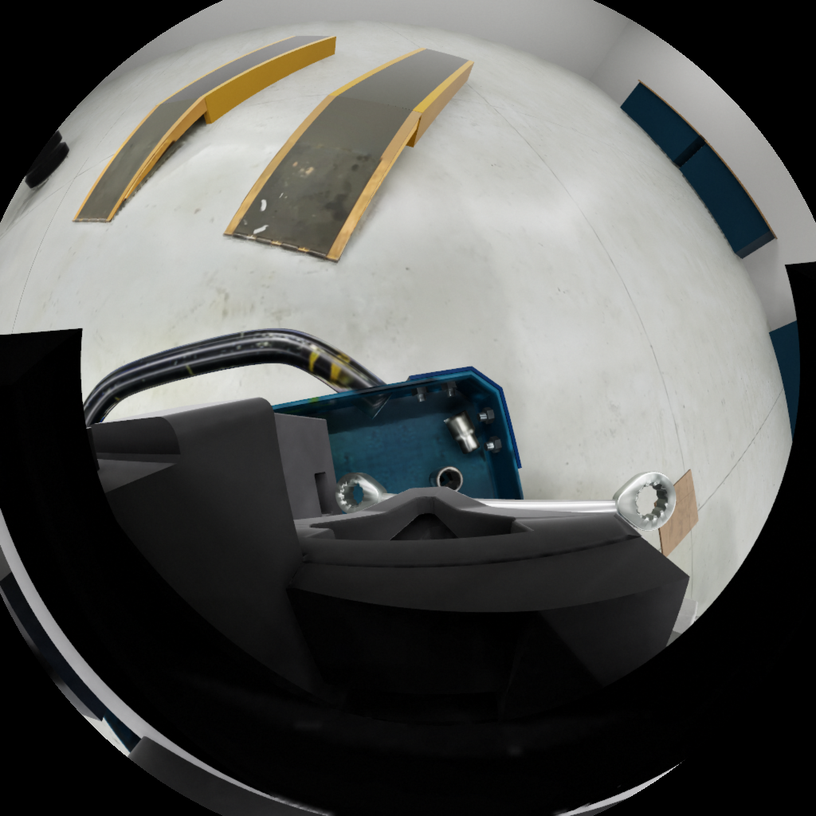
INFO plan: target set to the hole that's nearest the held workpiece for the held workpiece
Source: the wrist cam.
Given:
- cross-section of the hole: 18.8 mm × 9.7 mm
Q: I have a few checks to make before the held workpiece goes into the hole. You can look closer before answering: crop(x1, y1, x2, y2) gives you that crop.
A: crop(280, 410, 410, 540)
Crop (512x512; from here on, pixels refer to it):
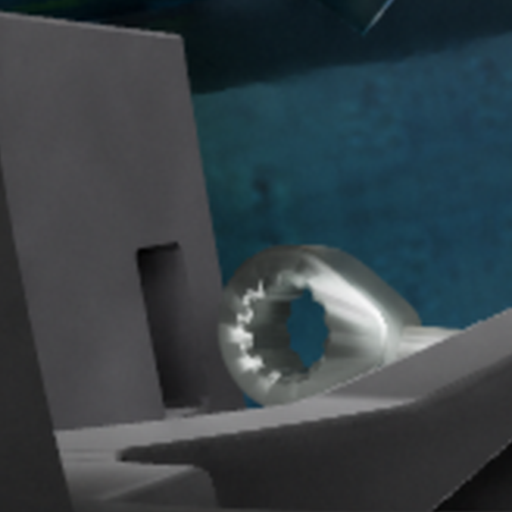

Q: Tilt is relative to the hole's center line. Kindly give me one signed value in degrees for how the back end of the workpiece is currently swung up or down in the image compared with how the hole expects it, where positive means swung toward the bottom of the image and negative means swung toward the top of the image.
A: +11°

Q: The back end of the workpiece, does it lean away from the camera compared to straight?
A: No

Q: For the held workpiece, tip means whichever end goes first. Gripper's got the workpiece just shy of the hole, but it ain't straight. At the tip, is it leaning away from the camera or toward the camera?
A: Away

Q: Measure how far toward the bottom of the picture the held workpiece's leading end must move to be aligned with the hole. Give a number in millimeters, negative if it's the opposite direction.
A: +0.2

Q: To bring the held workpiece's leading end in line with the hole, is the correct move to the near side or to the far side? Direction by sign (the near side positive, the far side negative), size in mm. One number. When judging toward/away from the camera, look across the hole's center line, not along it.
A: -0.4

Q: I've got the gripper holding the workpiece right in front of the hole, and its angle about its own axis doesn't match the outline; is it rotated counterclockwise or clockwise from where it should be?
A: It's rotated 8° clockwise from where it should be.

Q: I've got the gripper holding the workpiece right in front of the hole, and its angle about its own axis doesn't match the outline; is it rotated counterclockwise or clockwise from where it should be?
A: It's rotated 8° clockwise from where it should be.

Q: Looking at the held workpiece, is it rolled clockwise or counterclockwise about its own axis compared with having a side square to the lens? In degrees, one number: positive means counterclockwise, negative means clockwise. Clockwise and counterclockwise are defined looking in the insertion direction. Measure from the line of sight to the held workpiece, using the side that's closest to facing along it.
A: +5

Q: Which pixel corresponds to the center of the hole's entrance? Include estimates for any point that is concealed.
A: (173, 329)

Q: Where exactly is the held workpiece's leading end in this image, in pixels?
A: (237, 320)

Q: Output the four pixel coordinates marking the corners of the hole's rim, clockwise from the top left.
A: (134, 249), (181, 241), (211, 404), (167, 422)

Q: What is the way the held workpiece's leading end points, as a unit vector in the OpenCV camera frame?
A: [-0.92, 0.04, 0.40]

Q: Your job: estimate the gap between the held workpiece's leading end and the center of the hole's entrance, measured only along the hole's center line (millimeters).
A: 8.4 mm

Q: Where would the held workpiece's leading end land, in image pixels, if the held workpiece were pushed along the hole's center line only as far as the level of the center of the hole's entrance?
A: (171, 328)

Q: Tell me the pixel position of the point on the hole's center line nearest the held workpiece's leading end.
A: (238, 321)
